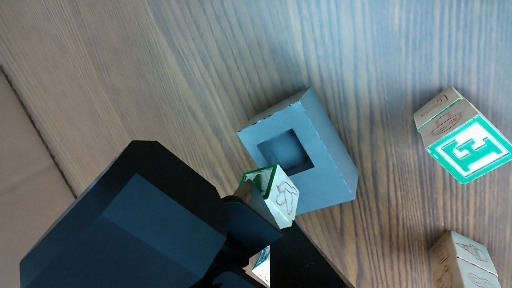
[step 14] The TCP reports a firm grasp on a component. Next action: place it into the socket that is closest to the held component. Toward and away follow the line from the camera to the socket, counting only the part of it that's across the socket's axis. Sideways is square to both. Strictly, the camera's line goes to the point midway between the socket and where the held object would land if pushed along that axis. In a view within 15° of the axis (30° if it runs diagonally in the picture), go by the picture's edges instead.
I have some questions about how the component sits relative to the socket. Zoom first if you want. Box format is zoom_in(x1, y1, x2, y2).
zoom_in(230, 110, 360, 240)
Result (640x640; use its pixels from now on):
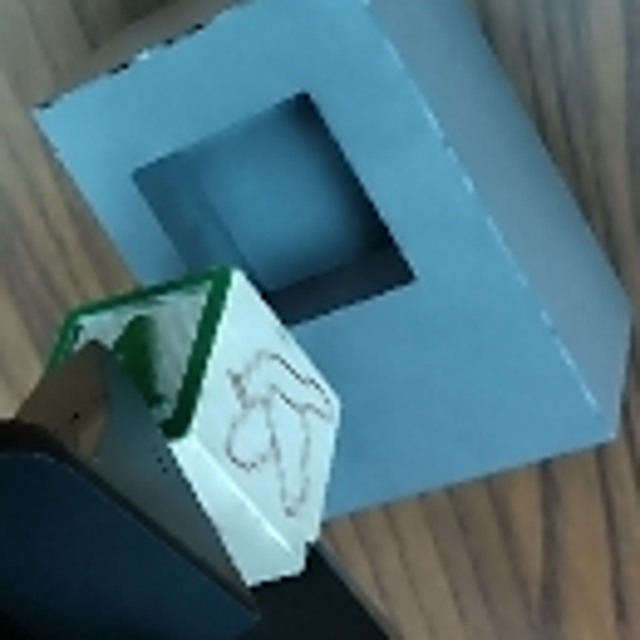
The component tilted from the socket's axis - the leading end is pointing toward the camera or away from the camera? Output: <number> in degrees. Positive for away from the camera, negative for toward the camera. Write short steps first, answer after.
Leading end at (204, 353)
10 mm back along its center line: (189, 407)
If it were straight, that would be at (181, 391)
The difference has a component of 11.6 px away from the camera
At about 5.56 px/mm, that's 11.6 / 5.56 = 2.1 mm
Its tail end leans asin(2.1 / 10) = 12° that way, so its leading end points toward the camera
Answer: -12
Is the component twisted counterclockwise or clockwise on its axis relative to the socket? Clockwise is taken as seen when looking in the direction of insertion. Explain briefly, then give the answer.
Across its leading end, its midline runs from (122, 373) to (292, 331)
Matched to the socket, that would run from (126, 378) to (288, 326)
So it's rolled about 4° clockwise
Answer: Clockwise
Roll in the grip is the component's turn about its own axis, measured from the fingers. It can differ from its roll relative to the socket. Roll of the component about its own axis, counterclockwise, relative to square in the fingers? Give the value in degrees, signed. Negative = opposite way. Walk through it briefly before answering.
Across its leading end, its midline runs from (122, 373) to (292, 331)
Square in the fingers, that would run from (134, 384) to (281, 319)
So it's rolled about 11° clockwise
Answer: -11
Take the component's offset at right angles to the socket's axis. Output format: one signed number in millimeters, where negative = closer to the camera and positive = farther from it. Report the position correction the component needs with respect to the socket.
-10.4
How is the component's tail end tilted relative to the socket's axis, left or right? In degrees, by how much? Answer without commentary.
Right, 12°
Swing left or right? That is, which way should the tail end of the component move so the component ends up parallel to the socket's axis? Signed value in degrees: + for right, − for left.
-12
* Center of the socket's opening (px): (269, 225)
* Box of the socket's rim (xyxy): [127, 89, 418, 347]
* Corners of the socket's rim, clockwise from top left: (127, 173), (306, 89), (418, 281), (236, 347)
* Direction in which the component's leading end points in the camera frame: [0.25, -0.66, 0.71]
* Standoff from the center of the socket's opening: 22.4 mm
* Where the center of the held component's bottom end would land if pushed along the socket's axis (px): (249, 278)
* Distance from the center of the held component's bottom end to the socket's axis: 10.5 mm
